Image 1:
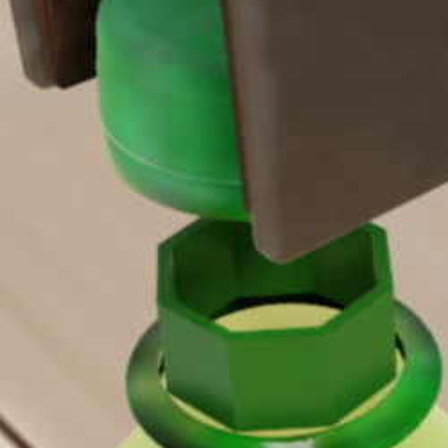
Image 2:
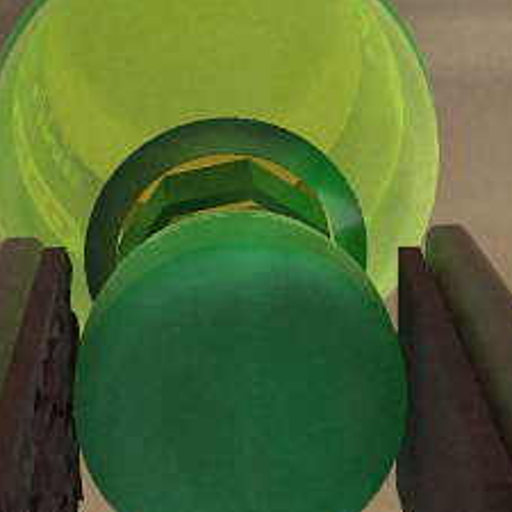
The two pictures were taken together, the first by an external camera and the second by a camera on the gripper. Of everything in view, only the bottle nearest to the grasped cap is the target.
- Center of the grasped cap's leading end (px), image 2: [237, 357]
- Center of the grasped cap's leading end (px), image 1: [258, 139]
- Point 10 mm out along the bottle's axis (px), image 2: [235, 333]
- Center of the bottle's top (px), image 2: [231, 298]
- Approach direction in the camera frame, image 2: [-0.10, -0.22, 0.97]
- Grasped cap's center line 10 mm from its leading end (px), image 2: [241, 392]
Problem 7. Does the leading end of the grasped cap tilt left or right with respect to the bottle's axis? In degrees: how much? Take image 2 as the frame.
0 degrees
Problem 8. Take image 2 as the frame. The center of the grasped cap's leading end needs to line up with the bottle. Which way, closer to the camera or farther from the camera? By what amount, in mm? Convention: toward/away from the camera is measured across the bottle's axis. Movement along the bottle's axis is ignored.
0.4 mm closer
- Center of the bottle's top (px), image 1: [272, 264]
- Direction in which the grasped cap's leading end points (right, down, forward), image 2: [-0.09, -0.15, 0.99]
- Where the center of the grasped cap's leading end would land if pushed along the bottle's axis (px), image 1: [268, 266]
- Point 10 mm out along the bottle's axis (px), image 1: [265, 181]
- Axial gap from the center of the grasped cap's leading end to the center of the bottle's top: 15.1 mm
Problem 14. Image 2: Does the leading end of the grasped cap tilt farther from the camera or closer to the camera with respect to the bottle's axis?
Farther
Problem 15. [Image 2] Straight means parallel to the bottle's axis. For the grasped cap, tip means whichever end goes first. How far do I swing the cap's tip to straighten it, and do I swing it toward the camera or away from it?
4°, toward the camera
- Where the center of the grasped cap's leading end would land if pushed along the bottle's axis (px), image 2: [230, 302]
